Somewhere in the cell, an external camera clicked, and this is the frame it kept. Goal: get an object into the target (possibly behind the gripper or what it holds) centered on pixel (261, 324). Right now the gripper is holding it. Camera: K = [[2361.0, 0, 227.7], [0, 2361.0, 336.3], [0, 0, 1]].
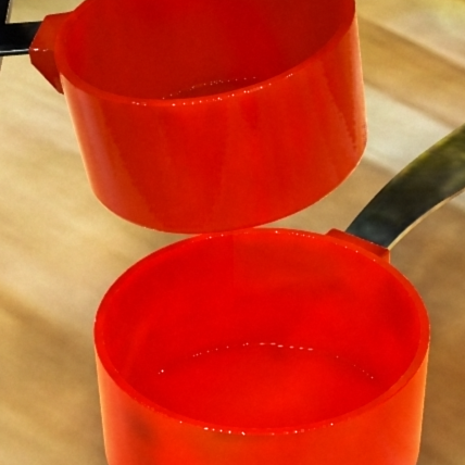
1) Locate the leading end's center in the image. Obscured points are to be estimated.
(228, 157)
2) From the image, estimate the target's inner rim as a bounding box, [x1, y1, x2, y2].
[102, 232, 420, 426]
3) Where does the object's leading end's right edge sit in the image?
(368, 138)
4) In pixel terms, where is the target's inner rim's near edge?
(263, 428)
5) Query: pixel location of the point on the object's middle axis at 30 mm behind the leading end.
(204, 33)
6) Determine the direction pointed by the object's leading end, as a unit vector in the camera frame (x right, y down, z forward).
[0.16, 0.80, 0.58]
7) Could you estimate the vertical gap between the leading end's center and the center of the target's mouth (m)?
0.037 m
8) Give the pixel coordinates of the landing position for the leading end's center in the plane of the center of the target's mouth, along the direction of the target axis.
(229, 298)
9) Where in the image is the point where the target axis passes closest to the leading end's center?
(261, 183)
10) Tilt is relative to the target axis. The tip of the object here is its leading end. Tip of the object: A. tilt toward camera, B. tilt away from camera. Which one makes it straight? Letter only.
B
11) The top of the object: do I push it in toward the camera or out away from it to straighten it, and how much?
In toward the camera, 2 degrees
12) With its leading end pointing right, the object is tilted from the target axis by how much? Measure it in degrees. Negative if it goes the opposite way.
9
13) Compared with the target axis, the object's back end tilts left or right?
Left
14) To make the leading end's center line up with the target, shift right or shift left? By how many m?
Right, 0.007 m
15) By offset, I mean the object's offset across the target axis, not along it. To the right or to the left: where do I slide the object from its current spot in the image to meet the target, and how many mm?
To the right, 7 mm
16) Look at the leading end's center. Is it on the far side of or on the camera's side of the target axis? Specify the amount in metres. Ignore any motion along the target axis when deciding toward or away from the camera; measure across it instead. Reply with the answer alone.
Far side, 0.010 m
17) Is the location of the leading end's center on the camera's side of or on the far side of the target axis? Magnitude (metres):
Far side, 0.010 m
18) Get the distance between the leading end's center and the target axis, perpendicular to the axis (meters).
0.012 m
